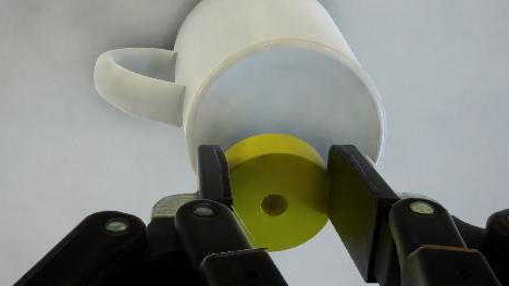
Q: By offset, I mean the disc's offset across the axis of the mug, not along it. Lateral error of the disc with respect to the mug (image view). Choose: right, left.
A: Left

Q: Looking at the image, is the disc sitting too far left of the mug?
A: Yes

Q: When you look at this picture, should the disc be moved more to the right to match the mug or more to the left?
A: right

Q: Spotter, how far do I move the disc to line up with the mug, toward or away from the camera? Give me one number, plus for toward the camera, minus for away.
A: +8.9 mm

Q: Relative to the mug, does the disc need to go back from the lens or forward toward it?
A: Forward toward the lens, 8.9 mm.

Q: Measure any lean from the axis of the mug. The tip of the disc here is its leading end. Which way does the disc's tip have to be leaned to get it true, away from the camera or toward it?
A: Away

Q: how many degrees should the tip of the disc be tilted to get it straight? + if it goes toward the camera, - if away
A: -11°

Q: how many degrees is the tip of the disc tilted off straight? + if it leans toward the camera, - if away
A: +11°
